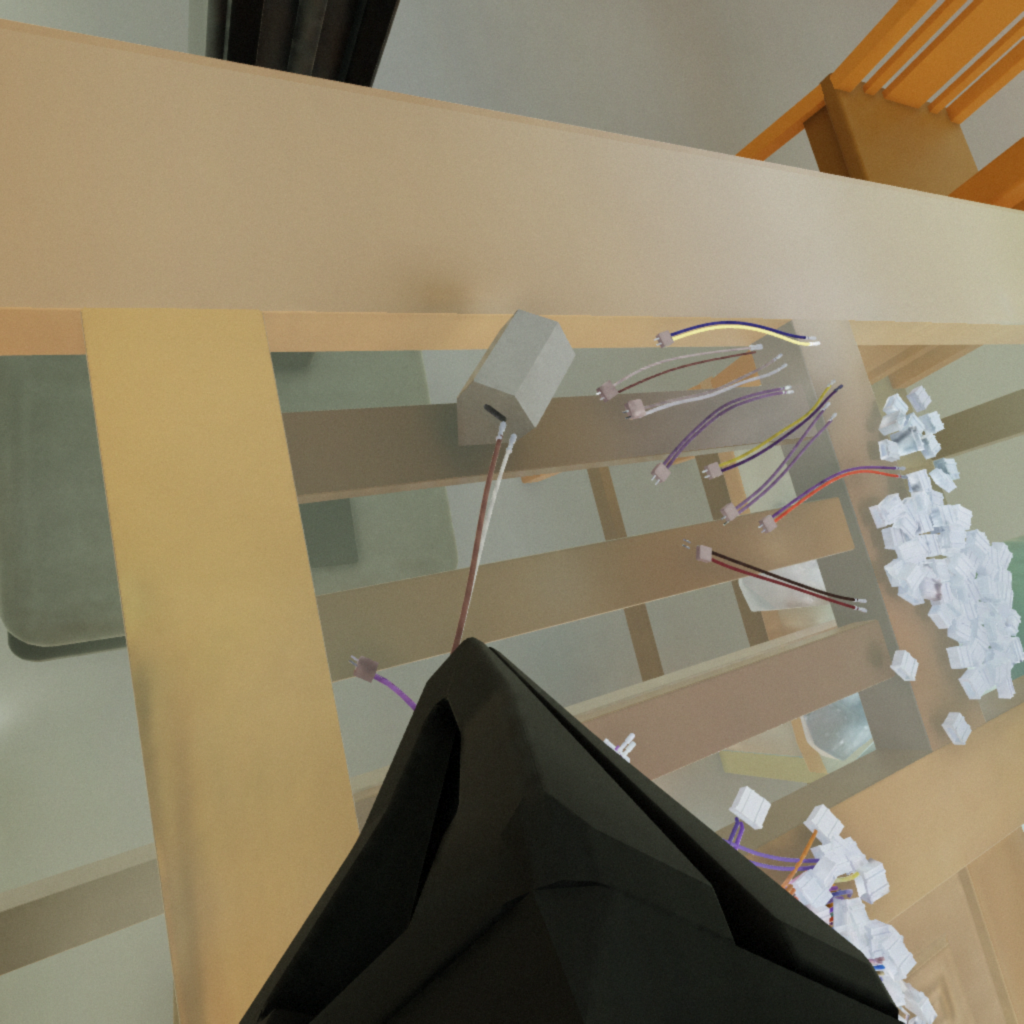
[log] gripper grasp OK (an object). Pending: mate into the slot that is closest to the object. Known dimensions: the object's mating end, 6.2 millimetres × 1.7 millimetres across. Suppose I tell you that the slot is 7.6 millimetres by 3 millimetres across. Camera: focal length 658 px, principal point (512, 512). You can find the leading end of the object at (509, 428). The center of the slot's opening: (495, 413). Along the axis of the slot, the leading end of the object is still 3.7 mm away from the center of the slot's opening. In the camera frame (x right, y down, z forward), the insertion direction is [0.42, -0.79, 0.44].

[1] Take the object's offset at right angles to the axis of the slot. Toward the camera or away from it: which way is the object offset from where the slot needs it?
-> Toward

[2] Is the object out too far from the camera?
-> No

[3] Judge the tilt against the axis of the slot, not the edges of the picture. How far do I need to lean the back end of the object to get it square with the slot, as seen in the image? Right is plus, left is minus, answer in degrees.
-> -10°

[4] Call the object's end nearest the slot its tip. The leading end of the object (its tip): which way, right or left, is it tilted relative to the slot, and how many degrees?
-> Left, 10°

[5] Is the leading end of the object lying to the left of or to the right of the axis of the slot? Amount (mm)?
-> 5.5 mm right

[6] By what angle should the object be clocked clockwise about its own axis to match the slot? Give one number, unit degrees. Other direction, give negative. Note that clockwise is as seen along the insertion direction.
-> -17

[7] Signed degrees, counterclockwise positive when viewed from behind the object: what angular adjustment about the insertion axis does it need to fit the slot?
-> +17

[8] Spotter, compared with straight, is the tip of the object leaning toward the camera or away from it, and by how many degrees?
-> Away from the camera, 17°

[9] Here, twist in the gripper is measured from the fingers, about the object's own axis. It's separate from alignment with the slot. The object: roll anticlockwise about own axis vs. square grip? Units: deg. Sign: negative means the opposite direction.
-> -12

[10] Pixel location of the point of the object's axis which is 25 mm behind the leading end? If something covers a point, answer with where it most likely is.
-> (491, 493)

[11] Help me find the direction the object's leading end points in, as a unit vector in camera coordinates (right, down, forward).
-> [0.17, -0.73, 0.66]

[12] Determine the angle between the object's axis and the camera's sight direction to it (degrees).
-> 42

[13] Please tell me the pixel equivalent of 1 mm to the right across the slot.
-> 3.6

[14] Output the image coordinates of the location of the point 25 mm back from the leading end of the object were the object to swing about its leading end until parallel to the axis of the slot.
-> (468, 499)

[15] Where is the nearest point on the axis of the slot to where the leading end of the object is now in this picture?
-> (489, 422)

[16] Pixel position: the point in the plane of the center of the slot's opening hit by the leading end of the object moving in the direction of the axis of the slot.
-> (514, 418)

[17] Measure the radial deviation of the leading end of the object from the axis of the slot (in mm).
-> 6.1
